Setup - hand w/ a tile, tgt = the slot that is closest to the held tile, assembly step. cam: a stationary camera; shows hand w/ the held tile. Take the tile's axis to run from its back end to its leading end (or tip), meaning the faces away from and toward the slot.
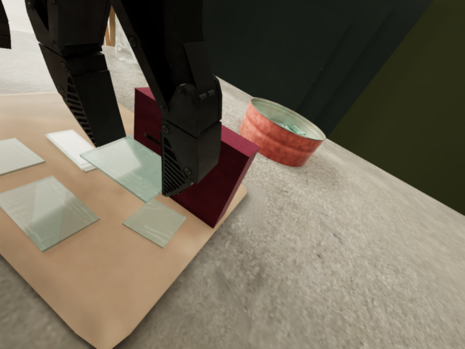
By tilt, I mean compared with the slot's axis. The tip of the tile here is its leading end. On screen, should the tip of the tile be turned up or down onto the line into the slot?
down
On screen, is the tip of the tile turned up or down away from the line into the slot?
up
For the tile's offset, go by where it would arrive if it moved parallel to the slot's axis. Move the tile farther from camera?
Yes
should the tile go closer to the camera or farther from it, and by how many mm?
farther from the camera, 4.3 mm
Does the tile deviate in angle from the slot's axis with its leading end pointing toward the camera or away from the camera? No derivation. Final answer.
Toward
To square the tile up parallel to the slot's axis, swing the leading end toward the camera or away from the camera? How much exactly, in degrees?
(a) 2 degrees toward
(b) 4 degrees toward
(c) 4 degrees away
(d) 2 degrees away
c
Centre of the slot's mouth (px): (171, 151)
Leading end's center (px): (155, 154)
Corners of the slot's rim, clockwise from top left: (146, 133), (198, 167), (197, 170), (146, 137)
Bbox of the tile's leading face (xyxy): [128, 135, 185, 174]
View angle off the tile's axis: 57 degrees
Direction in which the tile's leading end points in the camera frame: [0.46, -0.50, 0.74]
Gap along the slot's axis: 22.2 mm
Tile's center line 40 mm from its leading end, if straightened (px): (115, 171)
